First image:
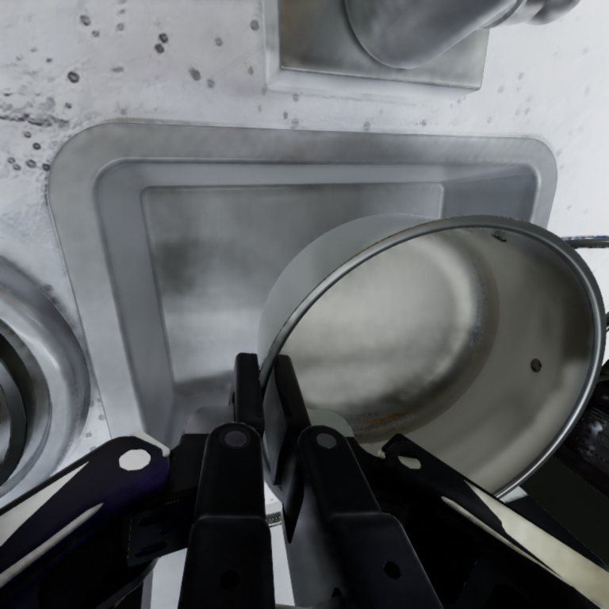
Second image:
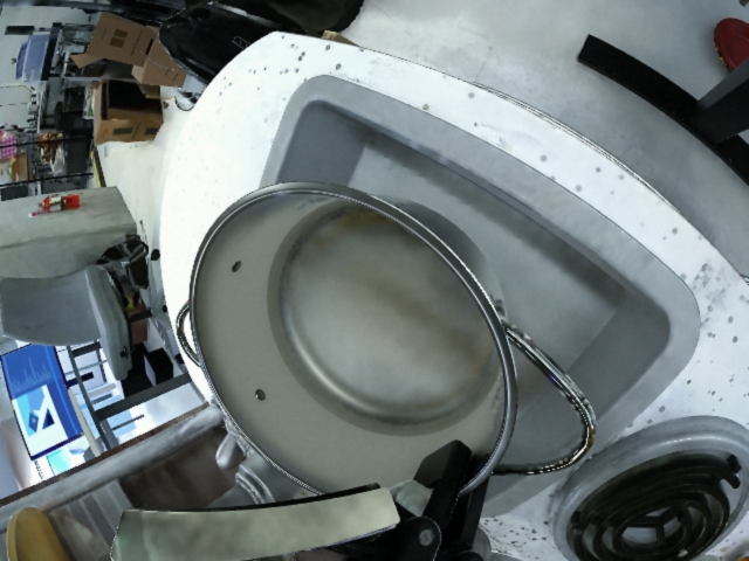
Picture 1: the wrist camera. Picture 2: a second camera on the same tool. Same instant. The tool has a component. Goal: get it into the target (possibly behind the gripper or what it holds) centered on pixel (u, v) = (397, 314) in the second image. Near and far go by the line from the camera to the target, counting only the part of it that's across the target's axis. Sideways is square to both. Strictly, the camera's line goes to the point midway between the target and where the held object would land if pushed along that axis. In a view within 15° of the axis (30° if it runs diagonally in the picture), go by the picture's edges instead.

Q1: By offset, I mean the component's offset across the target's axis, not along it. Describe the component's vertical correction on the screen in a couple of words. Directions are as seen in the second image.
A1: Move it down
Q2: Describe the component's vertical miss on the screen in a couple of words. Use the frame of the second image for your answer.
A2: Too far up
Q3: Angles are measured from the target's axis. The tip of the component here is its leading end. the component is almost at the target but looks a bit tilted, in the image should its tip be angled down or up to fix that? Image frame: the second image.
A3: its tip should be angled down.
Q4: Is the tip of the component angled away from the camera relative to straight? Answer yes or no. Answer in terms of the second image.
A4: yes
